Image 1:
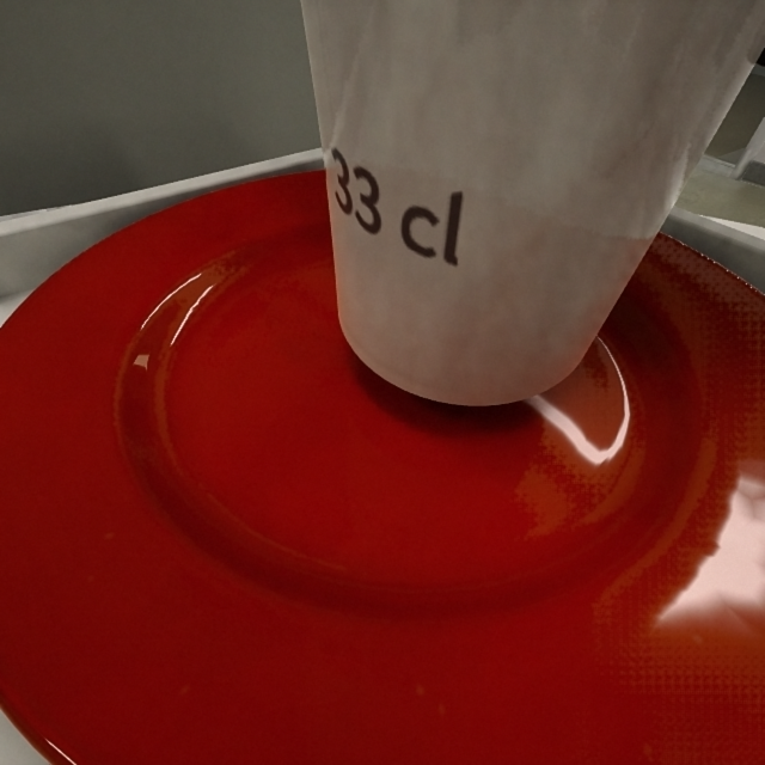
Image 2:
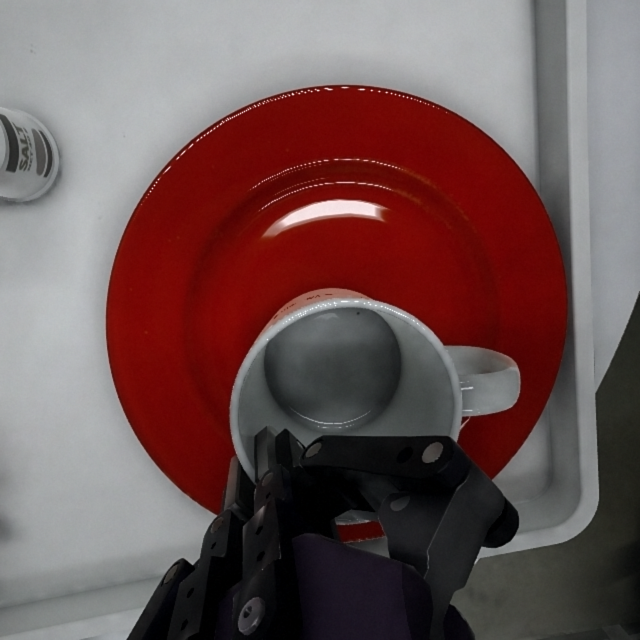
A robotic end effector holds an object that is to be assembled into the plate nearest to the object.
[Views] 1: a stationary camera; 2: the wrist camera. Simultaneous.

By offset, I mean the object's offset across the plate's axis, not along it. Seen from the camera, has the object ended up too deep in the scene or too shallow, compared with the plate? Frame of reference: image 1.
Too shallow

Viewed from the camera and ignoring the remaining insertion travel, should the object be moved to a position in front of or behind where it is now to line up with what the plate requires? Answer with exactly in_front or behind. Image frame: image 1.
behind

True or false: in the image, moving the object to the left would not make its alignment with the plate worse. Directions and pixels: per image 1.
True

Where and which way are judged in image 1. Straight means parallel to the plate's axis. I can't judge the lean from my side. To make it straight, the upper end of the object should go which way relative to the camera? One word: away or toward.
away

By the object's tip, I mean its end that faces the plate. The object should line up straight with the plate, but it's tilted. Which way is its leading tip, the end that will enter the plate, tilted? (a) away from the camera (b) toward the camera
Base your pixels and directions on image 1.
a
